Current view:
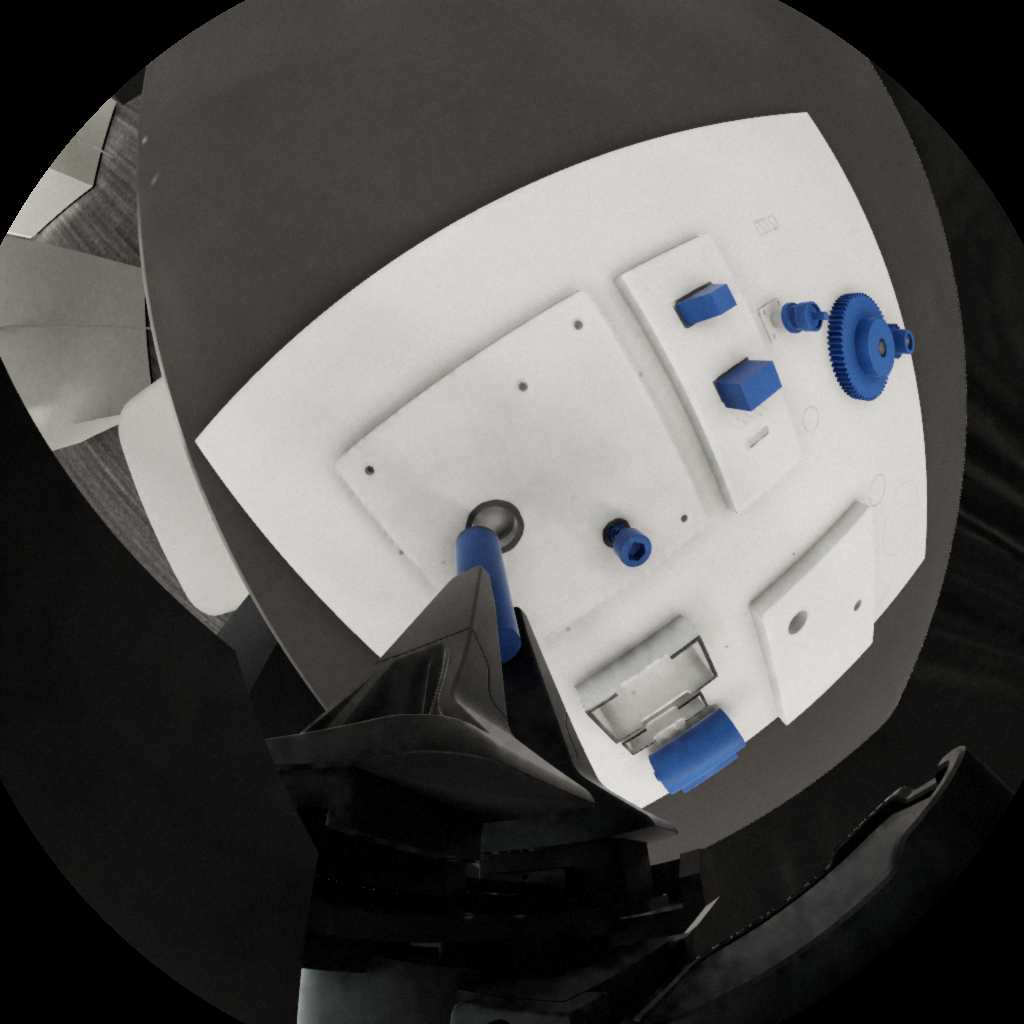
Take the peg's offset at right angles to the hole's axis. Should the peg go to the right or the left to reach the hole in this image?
The right
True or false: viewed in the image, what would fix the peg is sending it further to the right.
True
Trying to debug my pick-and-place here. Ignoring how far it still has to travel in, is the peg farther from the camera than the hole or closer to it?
Farther
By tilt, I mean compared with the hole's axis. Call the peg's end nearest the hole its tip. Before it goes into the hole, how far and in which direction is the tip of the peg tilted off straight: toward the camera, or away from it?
9° toward the camera
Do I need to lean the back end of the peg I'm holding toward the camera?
Yes.
